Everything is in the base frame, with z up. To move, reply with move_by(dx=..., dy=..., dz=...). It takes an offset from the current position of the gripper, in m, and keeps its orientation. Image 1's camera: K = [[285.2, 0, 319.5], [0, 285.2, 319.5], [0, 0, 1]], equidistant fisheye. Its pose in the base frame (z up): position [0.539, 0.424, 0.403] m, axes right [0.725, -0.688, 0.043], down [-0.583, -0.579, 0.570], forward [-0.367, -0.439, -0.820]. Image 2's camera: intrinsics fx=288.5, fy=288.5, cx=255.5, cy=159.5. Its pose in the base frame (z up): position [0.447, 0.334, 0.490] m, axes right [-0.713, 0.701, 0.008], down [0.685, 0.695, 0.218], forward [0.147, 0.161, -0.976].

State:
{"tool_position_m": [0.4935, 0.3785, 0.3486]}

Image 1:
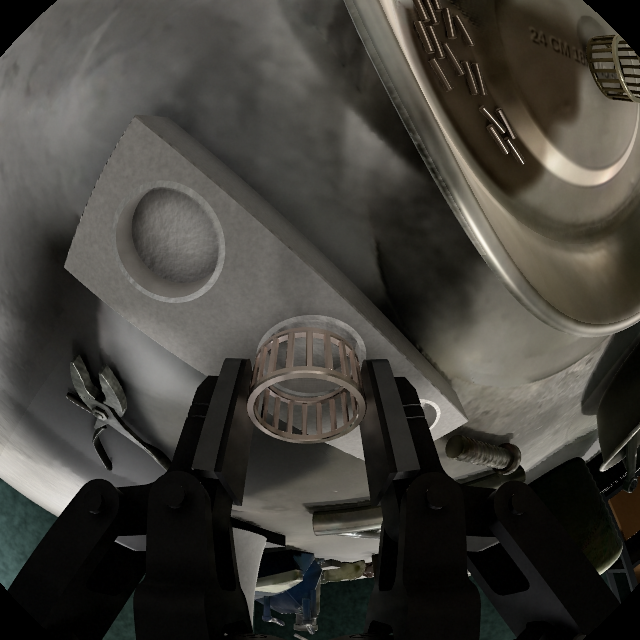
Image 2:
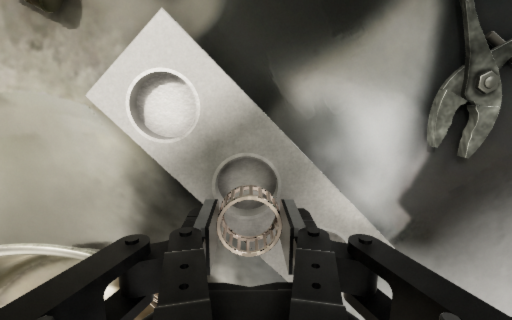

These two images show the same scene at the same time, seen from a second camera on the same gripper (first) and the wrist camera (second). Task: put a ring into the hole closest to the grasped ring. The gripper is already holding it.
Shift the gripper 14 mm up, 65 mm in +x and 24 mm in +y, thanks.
move_by(dx=0.0650, dy=0.0240, dz=0.0140)
